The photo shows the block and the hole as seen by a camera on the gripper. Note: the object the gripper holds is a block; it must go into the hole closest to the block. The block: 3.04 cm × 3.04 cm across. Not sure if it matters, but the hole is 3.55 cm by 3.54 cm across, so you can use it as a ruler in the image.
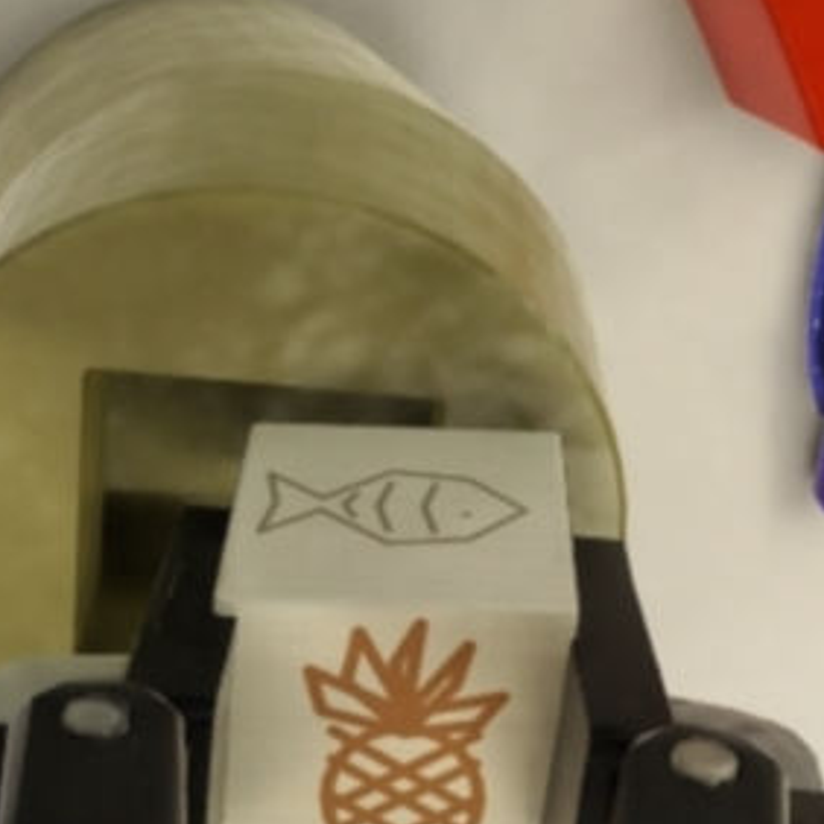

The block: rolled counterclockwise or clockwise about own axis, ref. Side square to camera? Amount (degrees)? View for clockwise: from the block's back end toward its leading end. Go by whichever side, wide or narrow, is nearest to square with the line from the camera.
1 degree counterclockwise
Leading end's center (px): x=402, y=557
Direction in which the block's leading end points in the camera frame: [-0.02, -0.43, 0.90]

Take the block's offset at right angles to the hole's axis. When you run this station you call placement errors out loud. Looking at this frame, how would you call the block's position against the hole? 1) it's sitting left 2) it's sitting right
2

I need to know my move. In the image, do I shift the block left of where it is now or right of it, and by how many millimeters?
Left of it, 15.0 mm
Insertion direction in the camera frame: [-0.04, -0.43, 0.90]
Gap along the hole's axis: 3.1 mm

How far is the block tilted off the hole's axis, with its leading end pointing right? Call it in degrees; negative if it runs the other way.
+1

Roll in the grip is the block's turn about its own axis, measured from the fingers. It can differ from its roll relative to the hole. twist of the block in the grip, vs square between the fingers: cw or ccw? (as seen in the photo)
ccw

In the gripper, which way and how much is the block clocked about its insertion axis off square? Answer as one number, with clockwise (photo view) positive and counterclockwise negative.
-5°
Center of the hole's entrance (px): x=253, y=538

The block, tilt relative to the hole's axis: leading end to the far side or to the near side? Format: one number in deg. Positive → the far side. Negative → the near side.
0

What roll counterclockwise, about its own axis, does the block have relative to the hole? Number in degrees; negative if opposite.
+4

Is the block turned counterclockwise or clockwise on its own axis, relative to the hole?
Counterclockwise
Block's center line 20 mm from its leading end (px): x=396, y=676
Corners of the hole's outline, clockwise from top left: x=81, y=366, x=446, y=400, x=409, y=693, x=72, y=668
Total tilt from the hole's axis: 1 degree
